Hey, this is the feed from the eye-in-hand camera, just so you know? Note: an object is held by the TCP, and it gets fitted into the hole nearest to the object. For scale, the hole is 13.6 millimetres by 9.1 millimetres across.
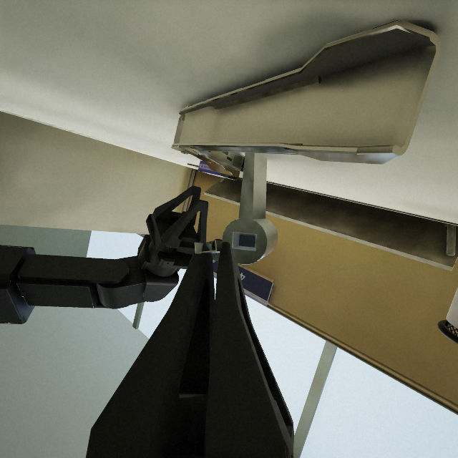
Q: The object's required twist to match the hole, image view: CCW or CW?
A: CW
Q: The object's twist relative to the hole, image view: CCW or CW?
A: CCW
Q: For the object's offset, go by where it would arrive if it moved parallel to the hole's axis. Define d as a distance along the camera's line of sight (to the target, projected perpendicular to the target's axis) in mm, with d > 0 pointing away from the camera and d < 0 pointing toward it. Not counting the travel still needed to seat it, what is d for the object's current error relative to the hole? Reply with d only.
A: 2
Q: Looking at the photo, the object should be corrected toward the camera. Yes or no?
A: Yes
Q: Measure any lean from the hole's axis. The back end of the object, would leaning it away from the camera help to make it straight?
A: Yes
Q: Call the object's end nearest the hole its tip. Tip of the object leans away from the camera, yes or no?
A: Yes
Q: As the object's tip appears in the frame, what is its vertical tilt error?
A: Tip tilted down
